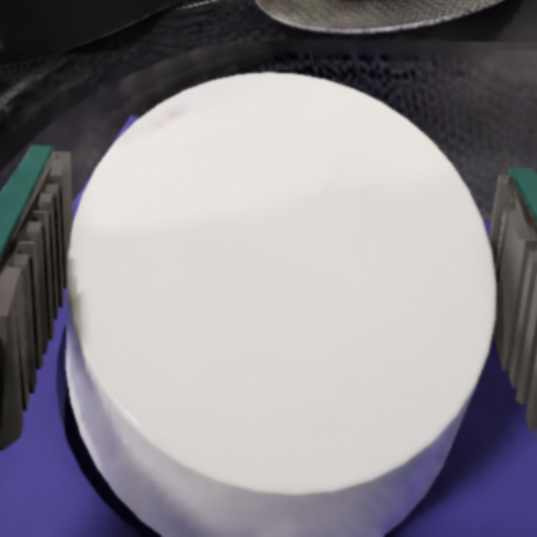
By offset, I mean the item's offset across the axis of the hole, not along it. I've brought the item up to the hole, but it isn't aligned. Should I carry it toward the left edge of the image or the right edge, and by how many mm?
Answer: The left edge, 3.4 mm
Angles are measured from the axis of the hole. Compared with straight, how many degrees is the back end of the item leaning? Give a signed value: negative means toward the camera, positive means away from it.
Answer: -16°
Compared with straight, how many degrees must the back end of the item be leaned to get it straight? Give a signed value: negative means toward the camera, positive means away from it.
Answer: +16°
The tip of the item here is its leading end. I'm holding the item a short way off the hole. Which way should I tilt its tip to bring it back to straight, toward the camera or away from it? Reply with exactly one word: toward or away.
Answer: toward
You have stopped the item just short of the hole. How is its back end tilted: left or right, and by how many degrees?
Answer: Right, 2°
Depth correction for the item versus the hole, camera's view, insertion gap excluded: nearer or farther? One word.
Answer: farther
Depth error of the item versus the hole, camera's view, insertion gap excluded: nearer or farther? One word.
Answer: nearer
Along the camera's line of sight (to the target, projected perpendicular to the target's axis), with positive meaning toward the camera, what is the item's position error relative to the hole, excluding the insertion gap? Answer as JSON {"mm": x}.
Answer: {"mm": 4.8}
